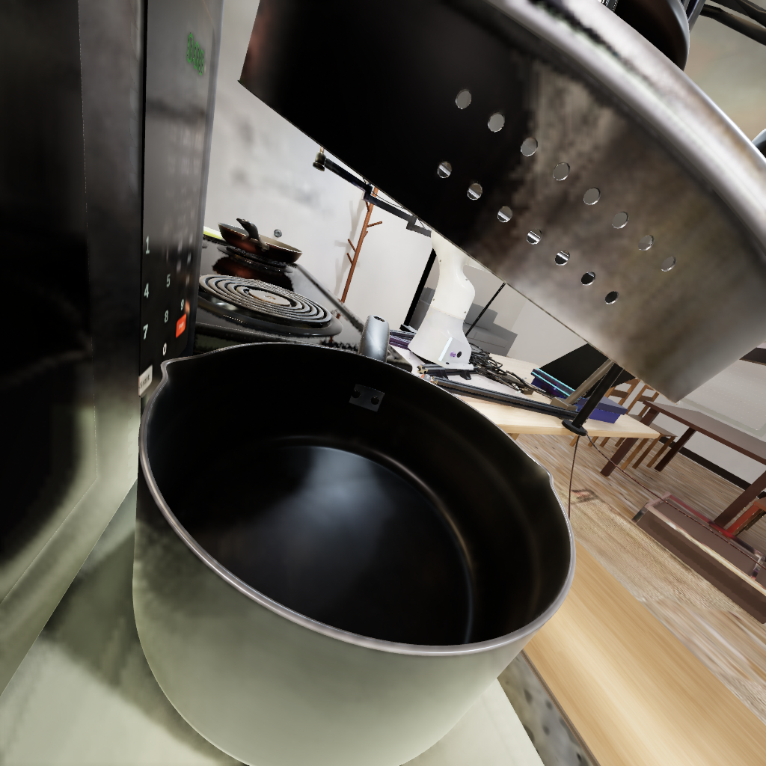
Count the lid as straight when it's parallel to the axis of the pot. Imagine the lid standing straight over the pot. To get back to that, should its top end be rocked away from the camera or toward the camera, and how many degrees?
Away from the camera, 7 degrees.

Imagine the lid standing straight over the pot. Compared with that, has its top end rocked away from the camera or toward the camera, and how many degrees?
Toward the camera, 7 degrees.

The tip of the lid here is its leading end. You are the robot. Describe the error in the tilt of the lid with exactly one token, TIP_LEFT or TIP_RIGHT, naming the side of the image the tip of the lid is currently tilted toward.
TIP_LEFT

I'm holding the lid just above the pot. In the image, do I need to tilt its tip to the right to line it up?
Yes

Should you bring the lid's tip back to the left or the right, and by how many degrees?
The right, 14°

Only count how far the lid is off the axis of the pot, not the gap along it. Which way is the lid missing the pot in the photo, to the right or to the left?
It's missing it to the right.

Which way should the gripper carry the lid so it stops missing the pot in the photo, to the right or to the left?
It should carry it to the left.

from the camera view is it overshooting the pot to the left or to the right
to the right

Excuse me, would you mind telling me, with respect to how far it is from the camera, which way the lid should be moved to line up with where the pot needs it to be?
Nearer the camera
